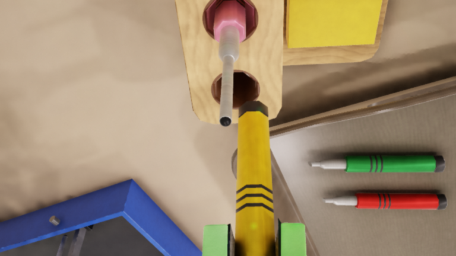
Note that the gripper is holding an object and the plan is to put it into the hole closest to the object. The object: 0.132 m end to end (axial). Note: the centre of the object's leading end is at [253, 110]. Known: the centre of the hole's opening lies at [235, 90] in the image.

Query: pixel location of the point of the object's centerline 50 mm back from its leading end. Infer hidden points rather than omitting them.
[254, 201]
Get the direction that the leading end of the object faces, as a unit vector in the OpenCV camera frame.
[0.04, -0.69, 0.73]
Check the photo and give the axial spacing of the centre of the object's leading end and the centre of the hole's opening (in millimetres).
21.2 mm
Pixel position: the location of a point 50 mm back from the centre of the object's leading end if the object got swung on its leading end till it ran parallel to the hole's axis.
[256, 198]
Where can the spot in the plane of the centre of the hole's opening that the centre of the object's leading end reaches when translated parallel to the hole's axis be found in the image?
[252, 83]
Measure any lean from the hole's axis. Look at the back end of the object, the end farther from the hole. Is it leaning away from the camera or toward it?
Away
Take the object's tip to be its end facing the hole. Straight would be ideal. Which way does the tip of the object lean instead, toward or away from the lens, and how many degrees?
Toward the lens, 2°
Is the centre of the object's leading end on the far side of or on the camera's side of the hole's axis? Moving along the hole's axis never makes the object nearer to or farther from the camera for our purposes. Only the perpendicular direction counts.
camera's side
